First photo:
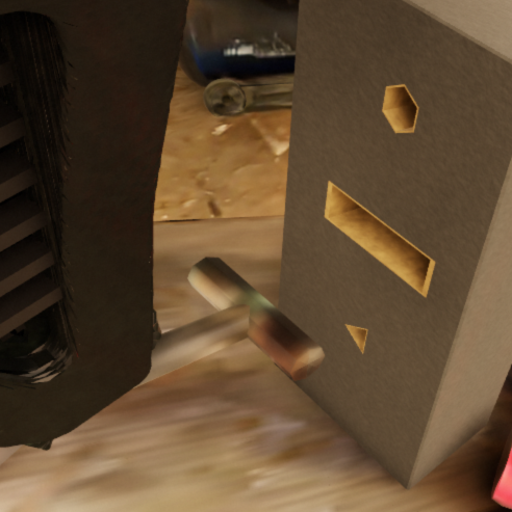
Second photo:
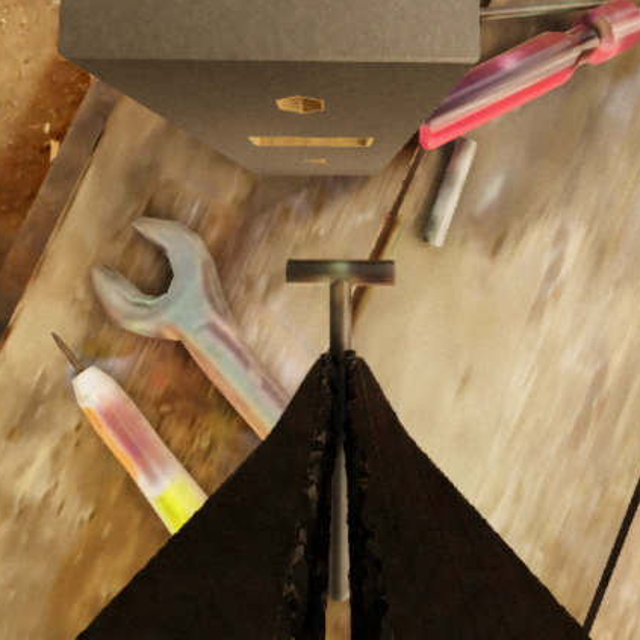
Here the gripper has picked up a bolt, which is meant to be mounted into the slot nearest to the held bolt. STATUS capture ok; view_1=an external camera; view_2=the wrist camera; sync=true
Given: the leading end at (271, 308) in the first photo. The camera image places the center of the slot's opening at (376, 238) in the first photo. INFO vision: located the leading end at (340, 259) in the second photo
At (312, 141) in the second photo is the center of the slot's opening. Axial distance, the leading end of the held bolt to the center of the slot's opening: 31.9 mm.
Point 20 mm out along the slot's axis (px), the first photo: (299, 269)
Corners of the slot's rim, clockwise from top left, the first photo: (332, 184), (430, 259), (421, 292), (328, 218)
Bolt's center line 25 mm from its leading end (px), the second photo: (340, 357)
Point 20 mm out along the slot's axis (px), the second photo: (311, 214)
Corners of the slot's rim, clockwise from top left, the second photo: (252, 137), (368, 138), (365, 145), (260, 145)
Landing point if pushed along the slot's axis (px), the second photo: (341, 140)
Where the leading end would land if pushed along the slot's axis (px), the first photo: (404, 249)
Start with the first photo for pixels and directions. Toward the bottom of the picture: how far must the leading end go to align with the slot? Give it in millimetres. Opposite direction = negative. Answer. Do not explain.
-5
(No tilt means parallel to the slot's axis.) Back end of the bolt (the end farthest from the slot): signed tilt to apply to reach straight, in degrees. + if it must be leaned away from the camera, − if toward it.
1.6°
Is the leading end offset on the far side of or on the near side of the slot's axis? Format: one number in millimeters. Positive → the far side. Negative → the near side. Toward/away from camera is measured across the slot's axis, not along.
-7
